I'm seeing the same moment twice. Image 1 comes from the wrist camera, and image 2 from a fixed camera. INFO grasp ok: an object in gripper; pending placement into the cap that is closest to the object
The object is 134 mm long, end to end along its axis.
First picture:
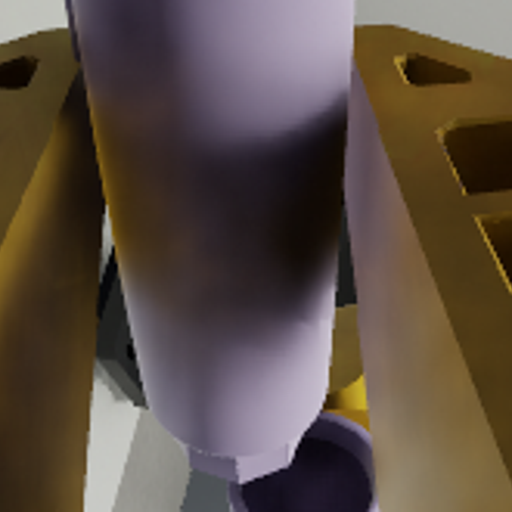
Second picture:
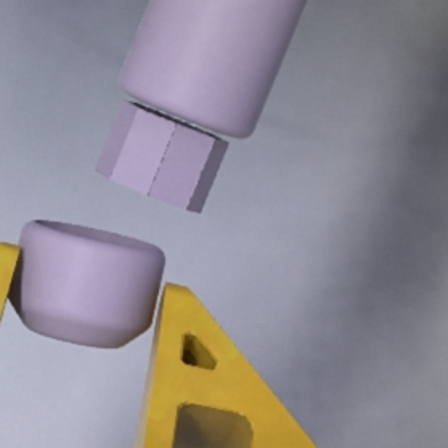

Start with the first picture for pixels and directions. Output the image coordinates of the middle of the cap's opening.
(309, 478)
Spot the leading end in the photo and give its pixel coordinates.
(238, 427)
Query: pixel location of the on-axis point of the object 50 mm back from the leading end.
(225, 215)
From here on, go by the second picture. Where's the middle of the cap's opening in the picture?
(95, 234)
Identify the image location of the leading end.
(147, 192)
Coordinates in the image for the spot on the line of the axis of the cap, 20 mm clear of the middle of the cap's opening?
(125, 100)
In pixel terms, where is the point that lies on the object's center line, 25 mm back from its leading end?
(211, 34)
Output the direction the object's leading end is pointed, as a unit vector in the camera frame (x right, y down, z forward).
[-0.37, 0.92, 0.12]
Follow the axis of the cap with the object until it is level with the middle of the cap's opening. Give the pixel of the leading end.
(136, 238)
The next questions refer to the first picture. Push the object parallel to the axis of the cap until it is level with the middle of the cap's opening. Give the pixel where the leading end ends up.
(239, 440)
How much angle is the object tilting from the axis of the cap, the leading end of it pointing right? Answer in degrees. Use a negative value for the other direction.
0
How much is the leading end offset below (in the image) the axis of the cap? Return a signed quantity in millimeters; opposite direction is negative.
-6
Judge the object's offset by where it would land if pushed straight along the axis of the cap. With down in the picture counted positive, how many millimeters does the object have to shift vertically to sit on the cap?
6 mm
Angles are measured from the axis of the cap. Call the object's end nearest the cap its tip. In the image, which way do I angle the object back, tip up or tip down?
Tip up
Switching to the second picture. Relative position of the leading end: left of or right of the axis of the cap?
Right
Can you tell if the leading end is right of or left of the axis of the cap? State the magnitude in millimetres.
Right, 6 mm
